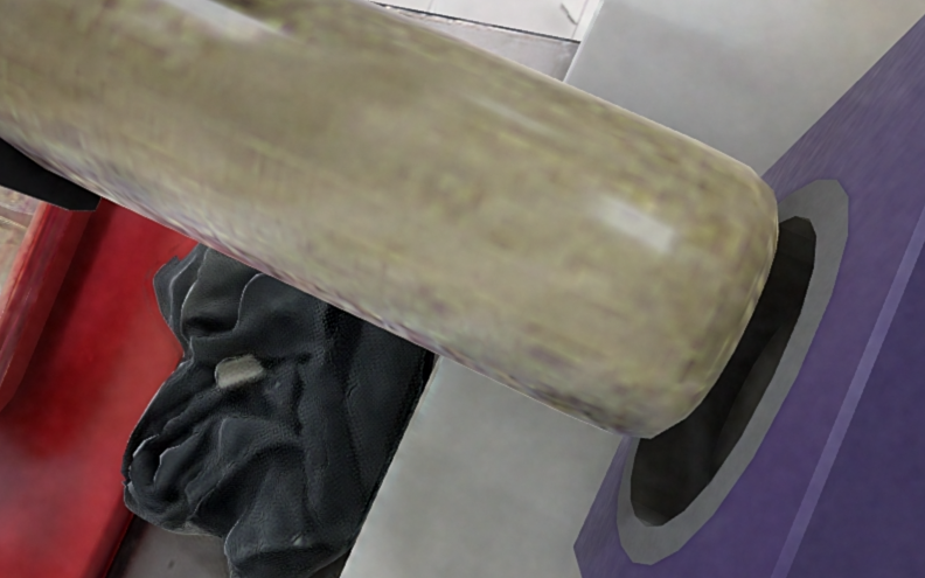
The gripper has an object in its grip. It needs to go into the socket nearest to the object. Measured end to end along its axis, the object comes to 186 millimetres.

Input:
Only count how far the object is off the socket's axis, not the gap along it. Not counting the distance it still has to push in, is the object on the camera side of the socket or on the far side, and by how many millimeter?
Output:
On the far side, 3.9 mm.
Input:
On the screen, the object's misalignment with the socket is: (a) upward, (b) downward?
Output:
(a) upward
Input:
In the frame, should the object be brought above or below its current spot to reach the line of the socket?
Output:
Below
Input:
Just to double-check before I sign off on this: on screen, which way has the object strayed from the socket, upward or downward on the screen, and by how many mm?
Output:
Upward, 6.8 mm
